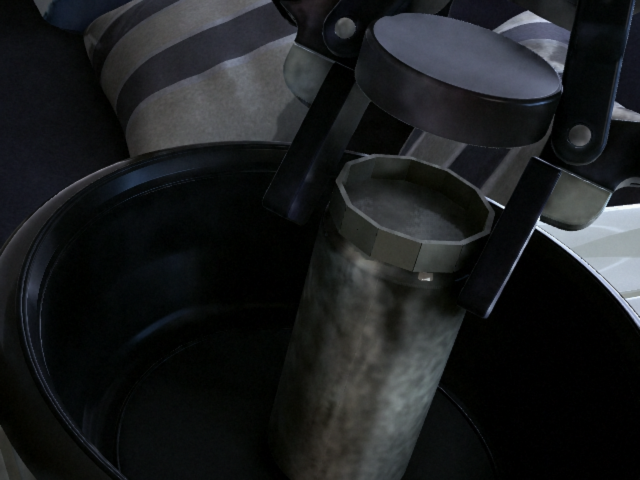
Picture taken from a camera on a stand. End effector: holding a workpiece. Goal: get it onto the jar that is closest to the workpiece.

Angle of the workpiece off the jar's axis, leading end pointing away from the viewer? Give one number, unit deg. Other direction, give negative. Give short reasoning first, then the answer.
If it were straight, the workpiece would be seen about 66° from end-on
It's seen about 69° from end-on
Its back end leans 69 - 66 = 3° away from the viewer, so its leading end points toward the viewer
Final answer: -3

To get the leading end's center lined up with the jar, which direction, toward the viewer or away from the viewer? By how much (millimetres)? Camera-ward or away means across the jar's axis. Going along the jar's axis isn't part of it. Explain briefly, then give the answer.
Leading end at x=450, y=98, jar at x=416, y=196
Gap along the axis ≈ 25.7 mm
Pushed straight on, it lands at x=419, y=194
Its miss has a component of 3.1 px away from the viewer
Scale that way ≈ 2.08 px/mm
Offset = 3.1 / 2.08 = 1.5 mm
Final answer: Toward, 1.5 mm
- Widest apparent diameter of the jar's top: 162 px
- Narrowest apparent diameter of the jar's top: 80 px
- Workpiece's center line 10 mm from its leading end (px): x=465, y=57
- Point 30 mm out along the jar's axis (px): x=452, y=82
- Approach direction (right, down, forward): [-0.21, 0.81, 0.55]
